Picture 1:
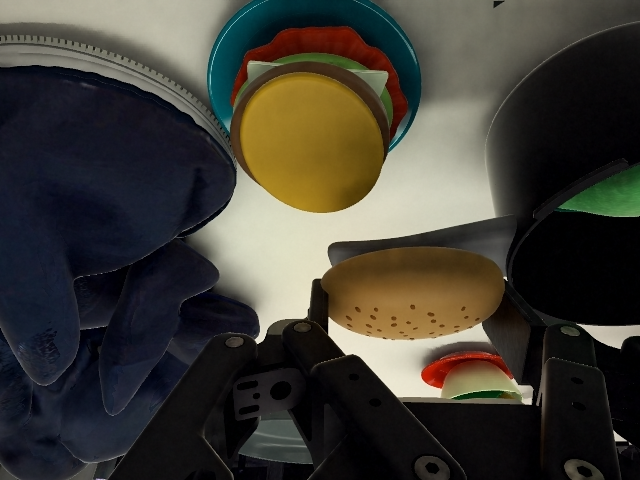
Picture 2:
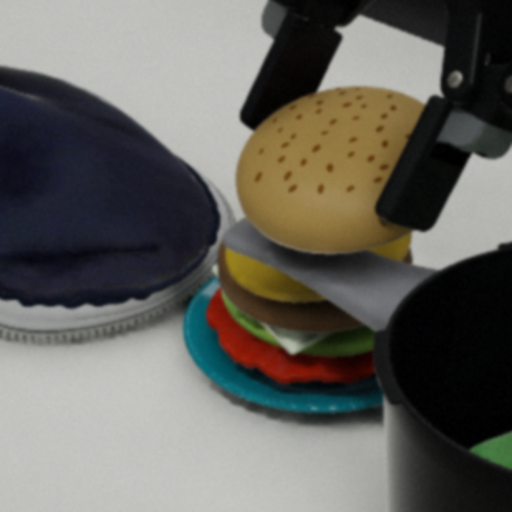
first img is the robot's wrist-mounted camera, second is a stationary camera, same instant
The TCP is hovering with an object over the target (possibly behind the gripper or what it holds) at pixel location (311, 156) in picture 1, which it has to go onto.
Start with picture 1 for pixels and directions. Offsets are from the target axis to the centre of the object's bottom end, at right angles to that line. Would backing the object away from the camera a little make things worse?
Yes

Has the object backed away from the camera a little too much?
Yes

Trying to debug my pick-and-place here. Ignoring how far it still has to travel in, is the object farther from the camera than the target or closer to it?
Farther

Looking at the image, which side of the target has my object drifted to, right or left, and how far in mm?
Right, 37 mm

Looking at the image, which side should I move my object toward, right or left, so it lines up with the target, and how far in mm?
Left, 37 mm

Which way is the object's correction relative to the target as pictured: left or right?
Left

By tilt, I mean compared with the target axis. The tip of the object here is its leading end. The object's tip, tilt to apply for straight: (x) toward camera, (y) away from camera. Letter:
y
